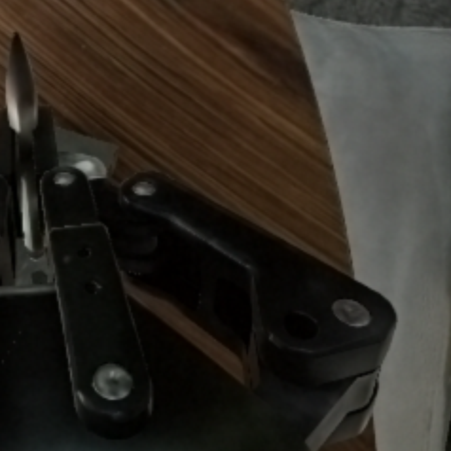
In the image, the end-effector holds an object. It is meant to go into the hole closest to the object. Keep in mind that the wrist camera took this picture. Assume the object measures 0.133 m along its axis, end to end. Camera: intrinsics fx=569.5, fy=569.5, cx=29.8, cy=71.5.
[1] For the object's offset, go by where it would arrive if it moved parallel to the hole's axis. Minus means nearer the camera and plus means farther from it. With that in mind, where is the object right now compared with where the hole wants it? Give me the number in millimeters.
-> -3.0 mm
